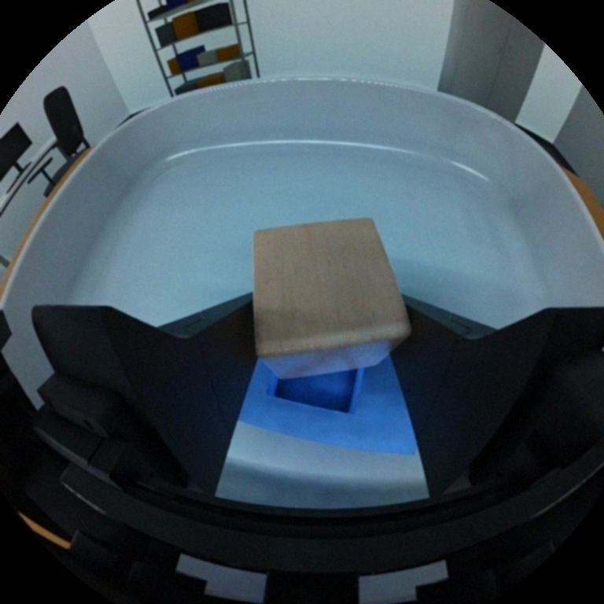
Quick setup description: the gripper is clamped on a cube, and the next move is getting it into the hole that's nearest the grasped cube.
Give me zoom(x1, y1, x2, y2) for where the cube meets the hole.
zoom(190, 210, 410, 430)
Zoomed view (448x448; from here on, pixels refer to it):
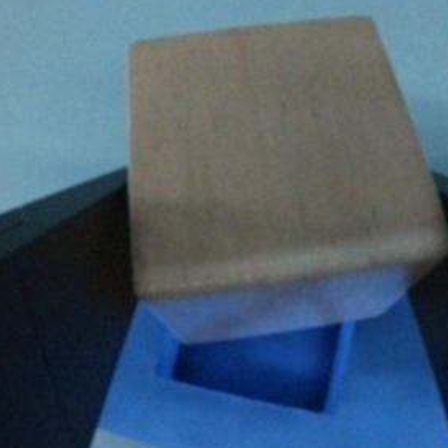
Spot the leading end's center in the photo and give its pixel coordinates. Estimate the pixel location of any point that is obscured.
(268, 234)
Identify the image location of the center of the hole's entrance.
(264, 309)
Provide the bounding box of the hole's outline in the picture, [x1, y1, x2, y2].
[152, 206, 368, 418]
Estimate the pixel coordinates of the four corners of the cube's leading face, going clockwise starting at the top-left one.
(165, 161), (340, 138), (382, 315), (181, 345)
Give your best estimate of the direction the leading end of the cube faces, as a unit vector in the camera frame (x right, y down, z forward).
[0.05, 0.44, 0.90]
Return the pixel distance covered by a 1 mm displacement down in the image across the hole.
3.6
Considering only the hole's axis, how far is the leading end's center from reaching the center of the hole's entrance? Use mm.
Can't tell exactly from nearly end-on: roughly 21 to 36 mm. A look from the side would settle it.
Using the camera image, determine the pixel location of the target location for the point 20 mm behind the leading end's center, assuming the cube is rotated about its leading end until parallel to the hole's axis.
(269, 203)
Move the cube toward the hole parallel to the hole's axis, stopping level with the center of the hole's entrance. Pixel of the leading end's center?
(267, 262)
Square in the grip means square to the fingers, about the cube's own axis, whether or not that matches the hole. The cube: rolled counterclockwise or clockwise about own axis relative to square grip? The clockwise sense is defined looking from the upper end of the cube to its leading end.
Counterclockwise
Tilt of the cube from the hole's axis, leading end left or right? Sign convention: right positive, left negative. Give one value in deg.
-1
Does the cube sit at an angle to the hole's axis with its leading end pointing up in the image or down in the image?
Down
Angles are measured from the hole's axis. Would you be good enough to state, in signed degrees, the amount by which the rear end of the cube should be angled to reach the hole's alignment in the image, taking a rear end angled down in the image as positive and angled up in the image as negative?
+3°
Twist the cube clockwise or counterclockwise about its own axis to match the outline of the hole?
Clockwise
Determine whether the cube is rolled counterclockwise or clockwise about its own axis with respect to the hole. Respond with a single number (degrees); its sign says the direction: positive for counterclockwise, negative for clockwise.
21
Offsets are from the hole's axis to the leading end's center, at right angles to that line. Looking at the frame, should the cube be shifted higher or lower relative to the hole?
Lower
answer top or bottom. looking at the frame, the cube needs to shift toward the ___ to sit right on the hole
bottom
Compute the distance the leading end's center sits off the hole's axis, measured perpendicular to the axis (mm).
13.3
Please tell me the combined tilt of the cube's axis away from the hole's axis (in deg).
3
